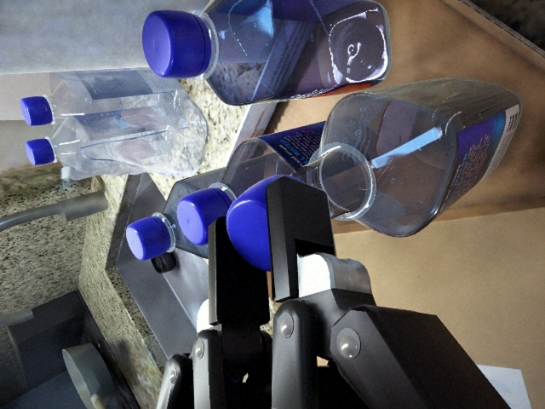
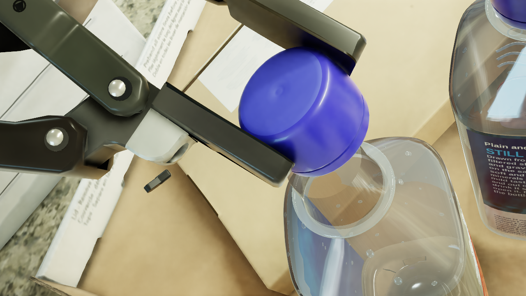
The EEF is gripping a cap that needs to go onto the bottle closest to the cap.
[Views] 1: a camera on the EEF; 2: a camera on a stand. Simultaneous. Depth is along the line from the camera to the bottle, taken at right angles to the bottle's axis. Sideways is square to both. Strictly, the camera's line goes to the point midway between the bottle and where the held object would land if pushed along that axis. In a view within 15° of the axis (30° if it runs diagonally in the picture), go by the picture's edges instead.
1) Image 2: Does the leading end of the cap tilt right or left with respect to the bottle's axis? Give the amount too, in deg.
Right, 10 deg
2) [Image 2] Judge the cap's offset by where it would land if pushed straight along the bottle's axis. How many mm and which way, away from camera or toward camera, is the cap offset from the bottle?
3.5 mm away from the camera.
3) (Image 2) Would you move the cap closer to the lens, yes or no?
Yes
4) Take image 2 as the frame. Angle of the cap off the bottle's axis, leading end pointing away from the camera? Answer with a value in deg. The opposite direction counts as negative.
-7
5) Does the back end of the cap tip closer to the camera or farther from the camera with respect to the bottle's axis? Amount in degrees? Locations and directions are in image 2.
Farther, 7 deg
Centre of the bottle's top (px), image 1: (310, 195)
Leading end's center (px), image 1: (290, 209)
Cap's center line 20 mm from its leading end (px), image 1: (260, 235)
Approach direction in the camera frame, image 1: [0.69, -0.30, 0.66]
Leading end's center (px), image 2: (323, 130)
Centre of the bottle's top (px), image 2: (322, 161)
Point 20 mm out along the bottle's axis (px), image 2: (297, 127)
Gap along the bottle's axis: 7.2 mm
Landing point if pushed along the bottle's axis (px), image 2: (331, 142)
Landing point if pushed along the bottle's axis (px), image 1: (302, 204)
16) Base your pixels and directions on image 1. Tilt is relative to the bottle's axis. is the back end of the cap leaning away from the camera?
no
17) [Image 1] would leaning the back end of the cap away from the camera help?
yes
